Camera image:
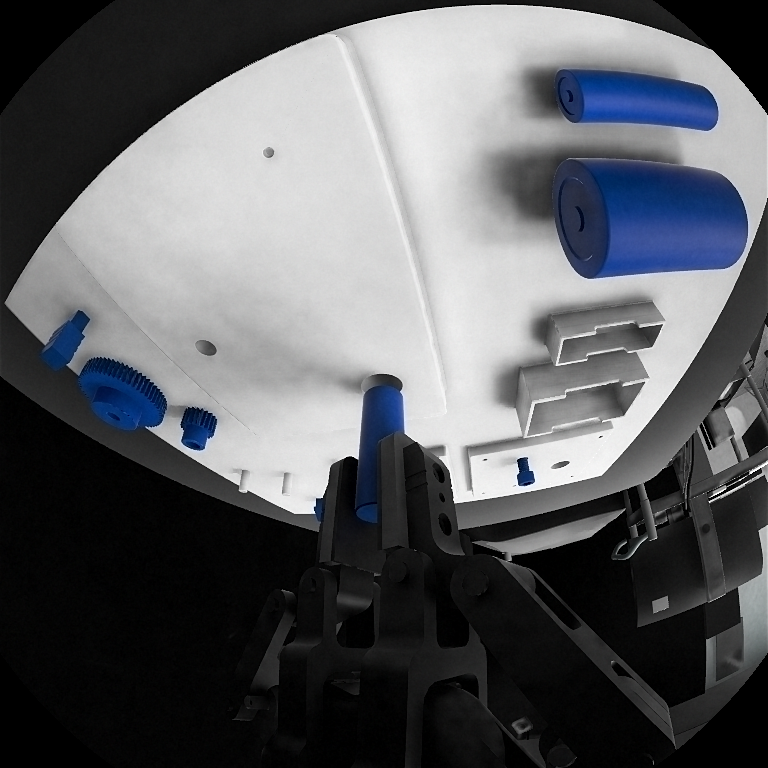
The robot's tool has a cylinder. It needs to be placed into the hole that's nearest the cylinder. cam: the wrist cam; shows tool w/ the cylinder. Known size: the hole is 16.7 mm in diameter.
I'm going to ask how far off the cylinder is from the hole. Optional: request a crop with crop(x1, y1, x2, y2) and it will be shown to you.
crop(330, 350, 460, 480)
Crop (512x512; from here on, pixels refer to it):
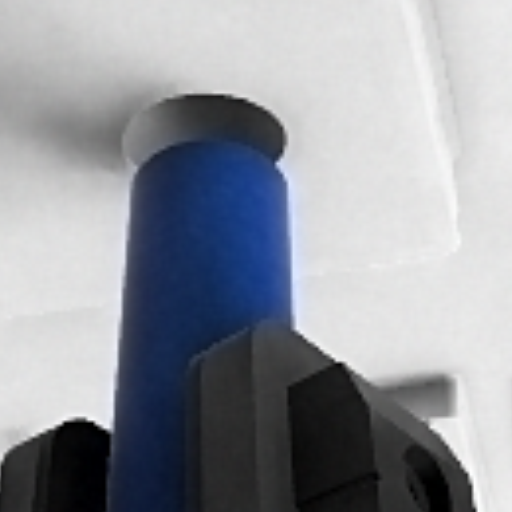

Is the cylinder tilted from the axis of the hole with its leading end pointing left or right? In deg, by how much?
Right, 1.3°

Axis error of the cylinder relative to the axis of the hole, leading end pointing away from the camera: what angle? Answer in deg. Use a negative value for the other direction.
+11.0

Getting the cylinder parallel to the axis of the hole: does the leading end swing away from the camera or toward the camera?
Toward

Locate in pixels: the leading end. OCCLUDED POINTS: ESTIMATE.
[209, 193]

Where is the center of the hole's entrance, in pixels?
[204, 144]

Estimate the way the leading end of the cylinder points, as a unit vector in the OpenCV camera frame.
[0.01, -0.68, 0.73]

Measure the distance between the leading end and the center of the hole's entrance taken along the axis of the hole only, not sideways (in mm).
6.4 mm

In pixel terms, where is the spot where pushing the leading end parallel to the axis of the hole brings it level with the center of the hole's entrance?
[209, 142]

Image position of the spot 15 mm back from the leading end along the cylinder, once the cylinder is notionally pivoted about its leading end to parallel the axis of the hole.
[211, 325]
